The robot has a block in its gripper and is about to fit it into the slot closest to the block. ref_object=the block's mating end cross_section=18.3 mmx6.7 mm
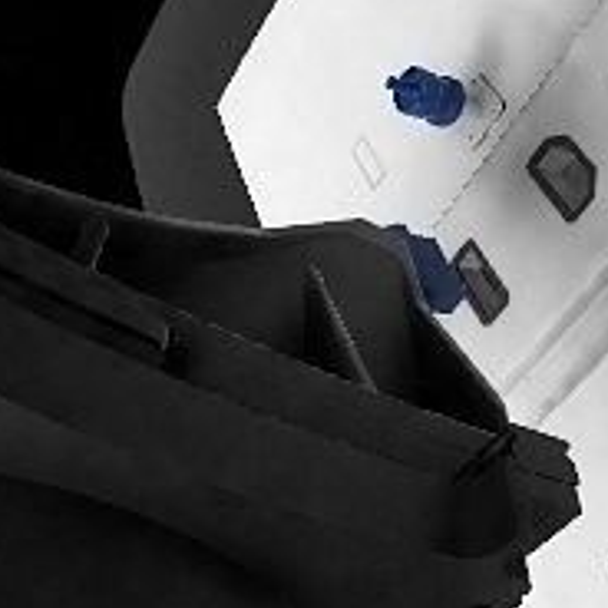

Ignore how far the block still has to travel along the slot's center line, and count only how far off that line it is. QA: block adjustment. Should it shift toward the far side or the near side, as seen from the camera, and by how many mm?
Far side, 9.8 mm
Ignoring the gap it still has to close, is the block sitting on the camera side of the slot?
Yes
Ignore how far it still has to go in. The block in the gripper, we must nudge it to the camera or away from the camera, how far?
Away from the camera, 9.8 mm.
